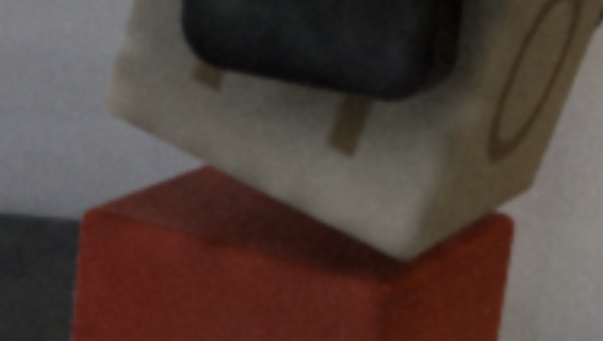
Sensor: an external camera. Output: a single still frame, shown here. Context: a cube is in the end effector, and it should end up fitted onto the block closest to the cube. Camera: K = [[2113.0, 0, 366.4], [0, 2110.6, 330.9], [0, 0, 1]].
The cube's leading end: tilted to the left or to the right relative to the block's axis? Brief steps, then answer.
Leading end at (323, 155)
10 mm back along its center line: (360, 52)
If it were straight, that would be at (336, 44)
The difference has a component of 24.1 px to the right
At about 11.52 px/mm, that's 24.1 / 11.52 = 2.1 mm
Its rear end leans asin(2.1 / 10) = 12° that way, so its leading end points to the left
Final answer: left
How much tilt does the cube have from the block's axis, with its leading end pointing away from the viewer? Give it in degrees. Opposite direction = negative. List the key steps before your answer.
If it were straight, the cube would be seen about 76° from end-on
It's seen about 71° from end-on
Its rear end leans 76 - 71 = 5° toward the viewer, so its leading end points away from the viewer
Final answer: 5
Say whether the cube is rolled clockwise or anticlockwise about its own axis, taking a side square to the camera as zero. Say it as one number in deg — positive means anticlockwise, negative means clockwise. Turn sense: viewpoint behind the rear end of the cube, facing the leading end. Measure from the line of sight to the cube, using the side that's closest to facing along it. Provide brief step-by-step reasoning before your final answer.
Across its leading end, its midline runs from (180, 84) to (473, 229)
Square to the camera, that would run from (160, 97) to (485, 213)
So it's rolled about 19° clockwise
Final answer: -19
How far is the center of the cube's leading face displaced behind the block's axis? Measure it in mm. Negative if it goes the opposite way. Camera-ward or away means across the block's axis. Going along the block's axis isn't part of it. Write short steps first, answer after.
Leading end at (323, 155), block at (307, 210)
Gap along the axis ≈ 4.8 mm
Pushed straight on, it lands at (317, 207)
Its miss has a component of 4.8 px away from the viewer
Scale that way ≈ 3.07 px/mm
Offset = 4.8 / 3.07 = 1.6 mm
Final answer: 1.6
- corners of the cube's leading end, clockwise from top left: (93, 111), (255, 60), (531, 194), (406, 269)
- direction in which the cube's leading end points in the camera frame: [-0.32, 0.86, 0.40]
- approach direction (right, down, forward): [-0.12, 0.94, 0.33]
